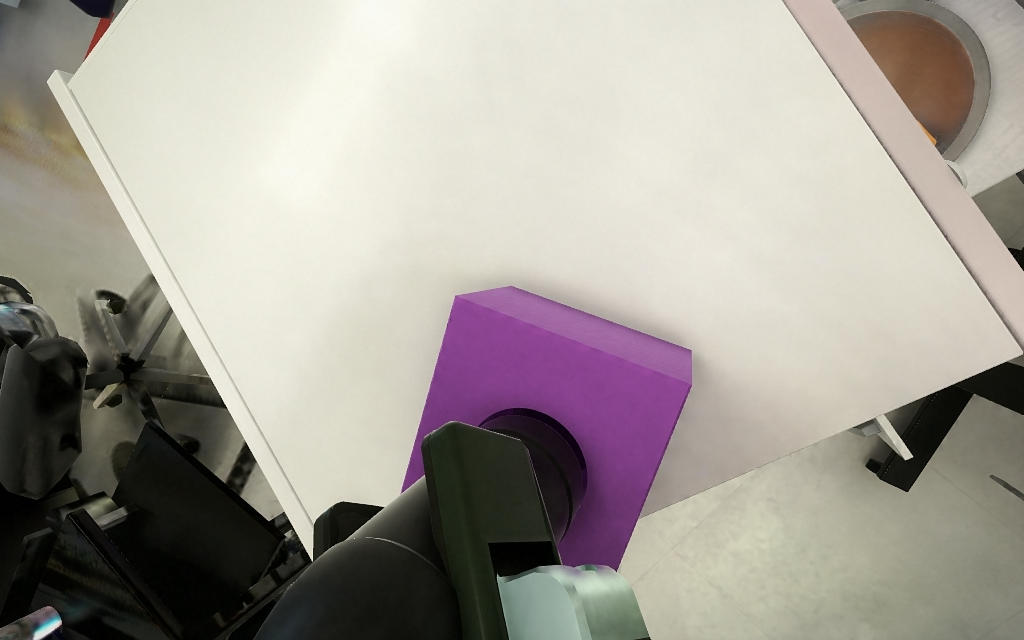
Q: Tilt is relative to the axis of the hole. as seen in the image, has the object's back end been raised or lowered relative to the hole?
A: it's been lowered.
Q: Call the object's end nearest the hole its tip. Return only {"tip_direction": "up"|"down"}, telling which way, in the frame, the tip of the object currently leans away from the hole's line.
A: {"tip_direction": "up"}
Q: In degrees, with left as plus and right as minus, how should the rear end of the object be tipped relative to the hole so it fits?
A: -2°
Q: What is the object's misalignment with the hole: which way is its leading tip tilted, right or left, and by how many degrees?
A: Right, 2 degrees
